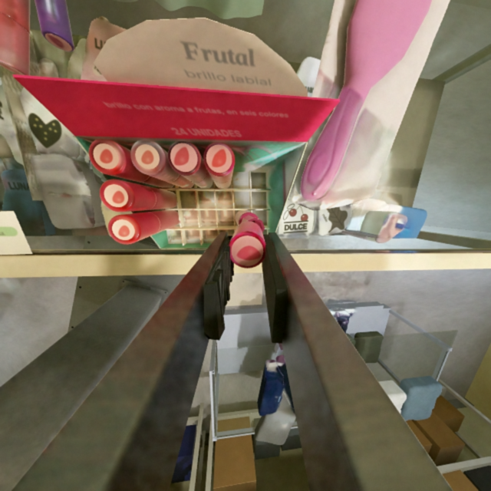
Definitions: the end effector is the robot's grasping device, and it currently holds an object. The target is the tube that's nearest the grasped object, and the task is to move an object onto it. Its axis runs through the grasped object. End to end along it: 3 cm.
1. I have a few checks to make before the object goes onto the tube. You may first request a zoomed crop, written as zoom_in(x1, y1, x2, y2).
zoom_in(210, 170, 310, 270)
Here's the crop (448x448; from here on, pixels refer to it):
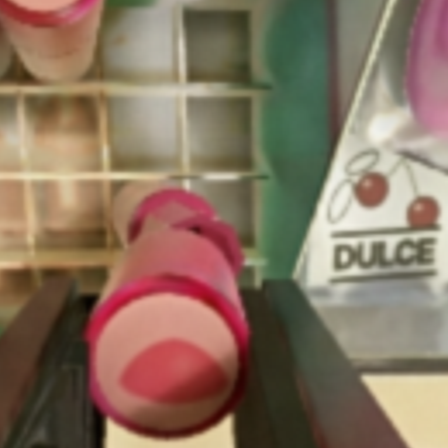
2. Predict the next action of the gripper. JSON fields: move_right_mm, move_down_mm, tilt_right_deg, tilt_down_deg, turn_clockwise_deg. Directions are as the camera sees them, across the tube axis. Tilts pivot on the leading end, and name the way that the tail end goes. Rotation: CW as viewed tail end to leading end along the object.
{"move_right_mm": 4.6, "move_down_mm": -3.6, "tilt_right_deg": 8, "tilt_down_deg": -3, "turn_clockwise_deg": 0}
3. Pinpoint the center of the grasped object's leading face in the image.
[171, 291]
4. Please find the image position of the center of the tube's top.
[200, 259]
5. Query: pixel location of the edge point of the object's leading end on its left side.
[109, 290]
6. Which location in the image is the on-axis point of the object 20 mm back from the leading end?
[168, 333]
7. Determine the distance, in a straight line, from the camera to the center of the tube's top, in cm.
10.3 cm
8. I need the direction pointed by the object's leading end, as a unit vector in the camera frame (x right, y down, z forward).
[0.03, -0.29, 0.96]
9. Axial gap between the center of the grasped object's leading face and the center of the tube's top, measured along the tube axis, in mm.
Unclear from nearly end-on: about 0 to 7 mm. A side view would settle it.
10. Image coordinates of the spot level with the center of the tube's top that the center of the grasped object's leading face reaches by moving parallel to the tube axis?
[167, 285]
